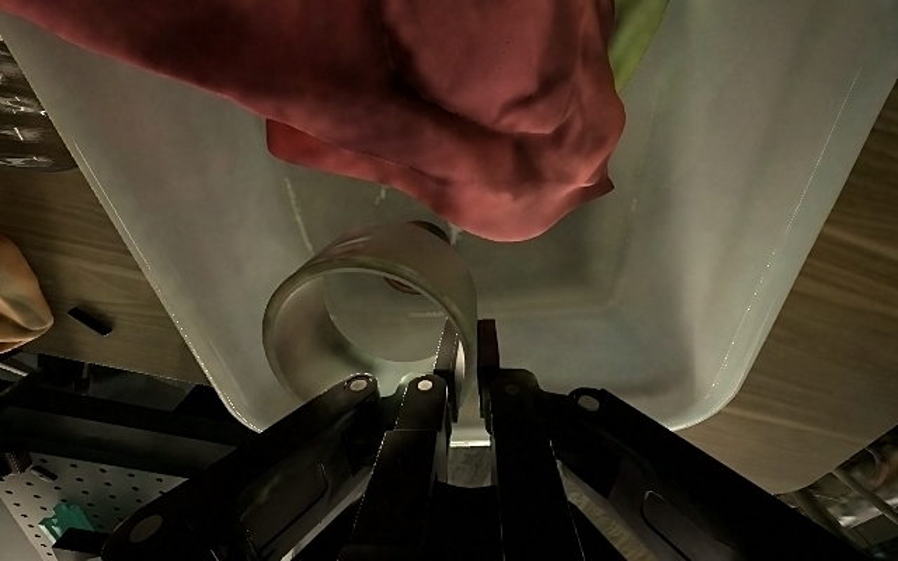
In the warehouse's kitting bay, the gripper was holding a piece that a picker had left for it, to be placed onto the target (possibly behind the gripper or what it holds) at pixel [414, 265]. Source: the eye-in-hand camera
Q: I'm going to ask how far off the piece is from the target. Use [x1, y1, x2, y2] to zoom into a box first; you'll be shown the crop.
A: [260, 170, 540, 450]
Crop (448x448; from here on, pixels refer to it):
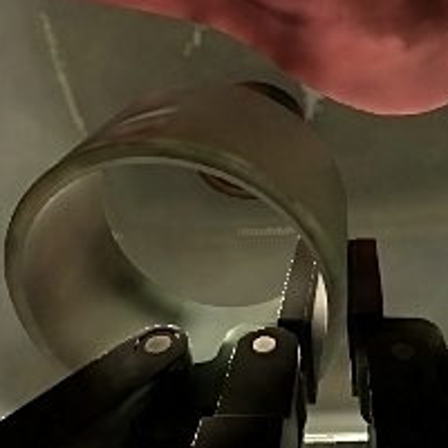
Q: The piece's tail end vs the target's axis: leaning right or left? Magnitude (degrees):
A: left, 4 deg
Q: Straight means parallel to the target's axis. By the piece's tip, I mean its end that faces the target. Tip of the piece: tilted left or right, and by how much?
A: Right by 4°
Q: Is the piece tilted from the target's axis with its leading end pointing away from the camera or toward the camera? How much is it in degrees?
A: away, 2 deg
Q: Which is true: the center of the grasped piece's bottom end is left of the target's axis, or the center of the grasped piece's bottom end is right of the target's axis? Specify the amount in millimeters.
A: left, 5.2 mm
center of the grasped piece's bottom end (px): (216, 213)
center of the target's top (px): (247, 153)
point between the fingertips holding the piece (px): (336, 266)
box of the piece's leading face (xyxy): [87, 81, 347, 317]
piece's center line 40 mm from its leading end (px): (180, 292)
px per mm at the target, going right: 2.5
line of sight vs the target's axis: 27 deg
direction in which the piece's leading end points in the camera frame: [0.08, -0.44, 0.90]
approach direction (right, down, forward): [0.02, -0.48, 0.88]
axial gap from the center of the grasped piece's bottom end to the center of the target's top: 46.6 mm
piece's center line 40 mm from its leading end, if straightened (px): (191, 298)
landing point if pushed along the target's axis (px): (235, 149)
